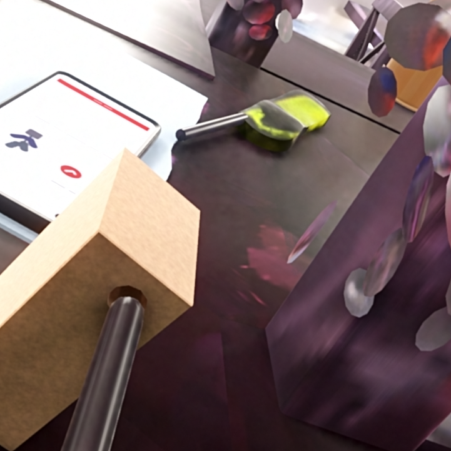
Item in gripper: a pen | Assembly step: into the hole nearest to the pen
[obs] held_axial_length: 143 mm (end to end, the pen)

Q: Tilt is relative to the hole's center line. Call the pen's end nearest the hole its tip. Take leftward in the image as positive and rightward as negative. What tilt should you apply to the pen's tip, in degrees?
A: 3°
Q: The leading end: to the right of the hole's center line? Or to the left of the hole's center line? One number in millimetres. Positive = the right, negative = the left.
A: +0.6
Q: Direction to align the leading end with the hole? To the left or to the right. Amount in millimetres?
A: left, 0.6 mm
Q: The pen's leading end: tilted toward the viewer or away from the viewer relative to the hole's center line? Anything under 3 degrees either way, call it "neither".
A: neither
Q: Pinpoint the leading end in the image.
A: x=128, y=307
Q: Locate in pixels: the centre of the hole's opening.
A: x=127, y=302
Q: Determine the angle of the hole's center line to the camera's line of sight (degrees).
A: 37 degrees
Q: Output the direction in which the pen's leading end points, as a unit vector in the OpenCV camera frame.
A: [0.17, -0.56, 0.81]
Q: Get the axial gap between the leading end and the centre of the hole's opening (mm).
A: 2.1 mm
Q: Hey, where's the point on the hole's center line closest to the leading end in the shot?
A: x=126, y=307
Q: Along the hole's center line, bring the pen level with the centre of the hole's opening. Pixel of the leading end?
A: x=129, y=302
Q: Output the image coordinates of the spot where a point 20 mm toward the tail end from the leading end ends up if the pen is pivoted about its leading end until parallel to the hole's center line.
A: x=117, y=362
